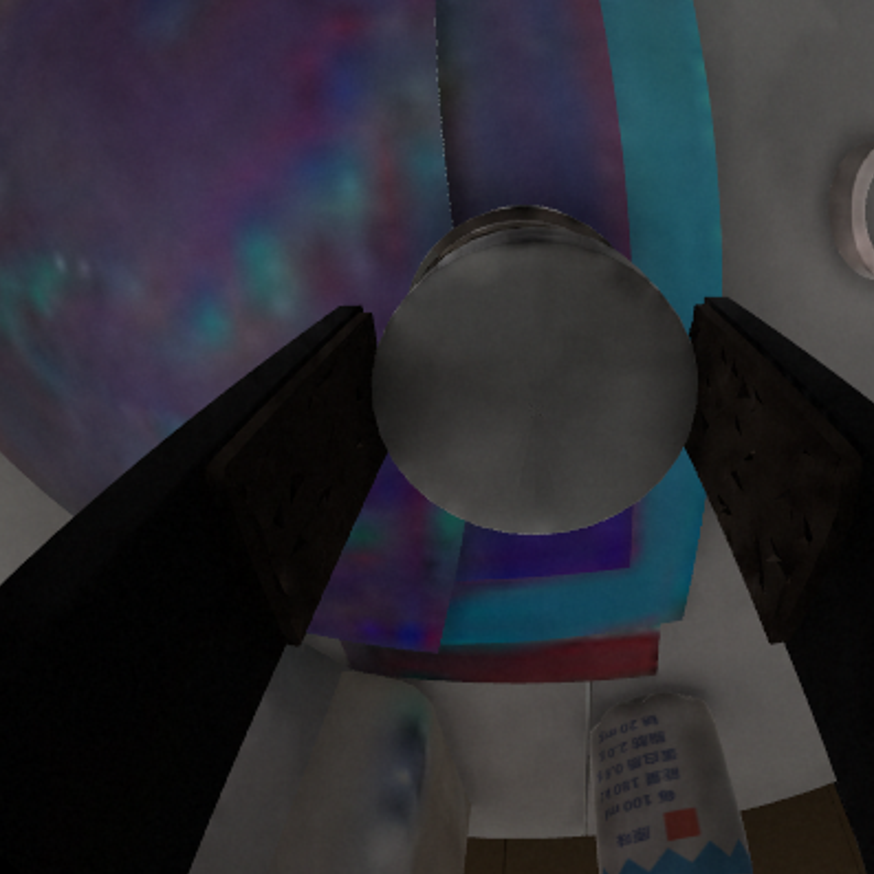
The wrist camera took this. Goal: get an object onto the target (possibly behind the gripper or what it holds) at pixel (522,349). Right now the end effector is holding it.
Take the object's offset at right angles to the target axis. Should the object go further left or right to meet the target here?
left
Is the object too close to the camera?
No.
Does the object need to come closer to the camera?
Yes.
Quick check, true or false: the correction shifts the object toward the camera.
True
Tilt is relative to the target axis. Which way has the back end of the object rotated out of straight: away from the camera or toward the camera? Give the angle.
Away from the camera, 4.2°
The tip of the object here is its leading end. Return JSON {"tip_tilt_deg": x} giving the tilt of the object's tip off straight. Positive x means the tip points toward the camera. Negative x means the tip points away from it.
{"tip_tilt_deg": 4.2}
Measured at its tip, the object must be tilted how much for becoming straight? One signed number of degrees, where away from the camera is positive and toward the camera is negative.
+4.2°
